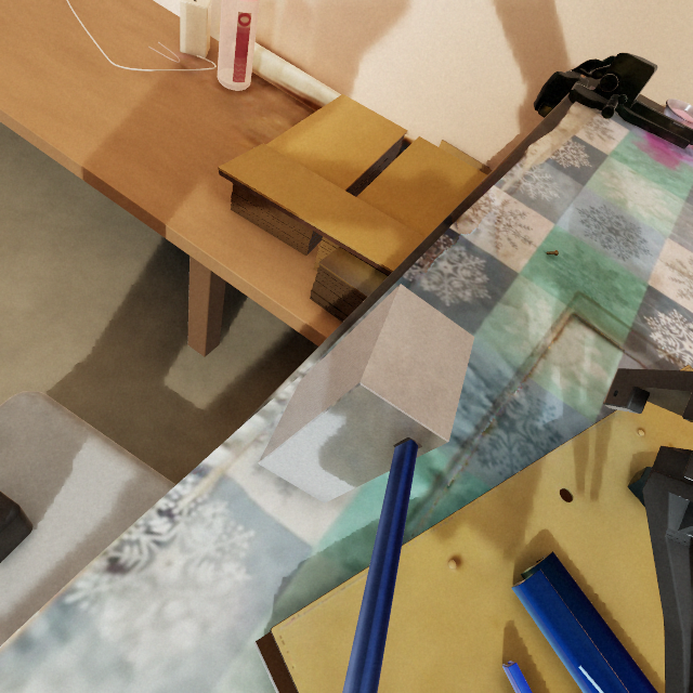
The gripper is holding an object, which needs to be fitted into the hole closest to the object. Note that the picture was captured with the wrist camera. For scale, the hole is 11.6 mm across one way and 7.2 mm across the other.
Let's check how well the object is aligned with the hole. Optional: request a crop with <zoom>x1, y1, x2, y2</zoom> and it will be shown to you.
<zoom>330, 390, 460, 520</zoom>
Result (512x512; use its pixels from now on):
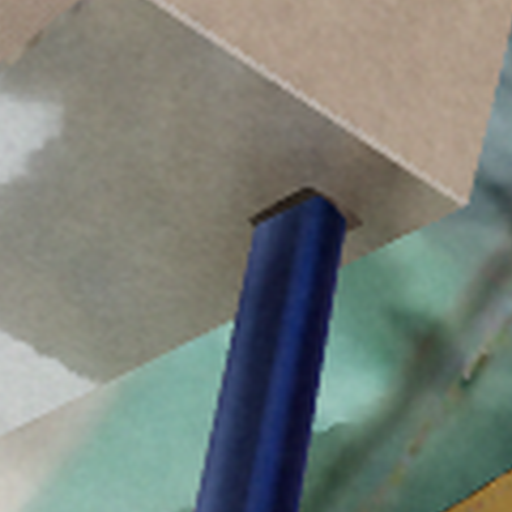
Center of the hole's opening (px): [305, 221]
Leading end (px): [301, 223]
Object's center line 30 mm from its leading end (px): [252, 481]
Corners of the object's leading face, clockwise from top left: [251, 225], [321, 191], [352, 220], [282, 253]
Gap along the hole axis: 3 mm
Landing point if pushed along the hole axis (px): [309, 196]
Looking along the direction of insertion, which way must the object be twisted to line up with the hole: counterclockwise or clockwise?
counterclockwise
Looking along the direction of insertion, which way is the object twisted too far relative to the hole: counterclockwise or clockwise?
clockwise
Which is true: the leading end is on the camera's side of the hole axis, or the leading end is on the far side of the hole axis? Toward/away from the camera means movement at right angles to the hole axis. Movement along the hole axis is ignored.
Camera's side
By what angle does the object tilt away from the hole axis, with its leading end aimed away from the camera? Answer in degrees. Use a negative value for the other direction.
12
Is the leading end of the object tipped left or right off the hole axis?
Left
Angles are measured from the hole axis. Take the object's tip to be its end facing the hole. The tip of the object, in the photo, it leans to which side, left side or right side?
left
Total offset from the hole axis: 5 mm
